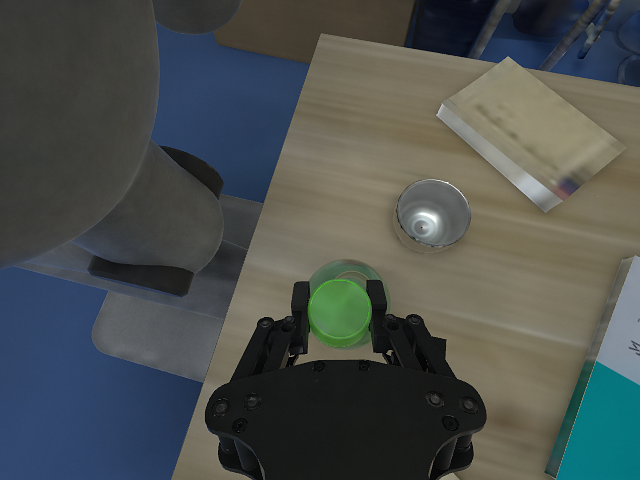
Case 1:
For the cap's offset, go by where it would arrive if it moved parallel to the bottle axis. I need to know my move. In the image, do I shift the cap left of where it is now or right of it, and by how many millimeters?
Right of it, 8 mm
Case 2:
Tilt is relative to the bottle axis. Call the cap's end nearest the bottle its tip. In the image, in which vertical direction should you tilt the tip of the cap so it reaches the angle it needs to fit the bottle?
Up
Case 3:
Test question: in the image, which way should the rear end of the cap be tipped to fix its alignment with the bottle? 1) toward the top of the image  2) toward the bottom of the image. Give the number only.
2
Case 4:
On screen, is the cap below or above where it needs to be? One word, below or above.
below
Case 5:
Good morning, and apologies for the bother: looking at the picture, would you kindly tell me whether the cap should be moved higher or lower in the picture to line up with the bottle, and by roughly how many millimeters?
Higher, by 15 mm
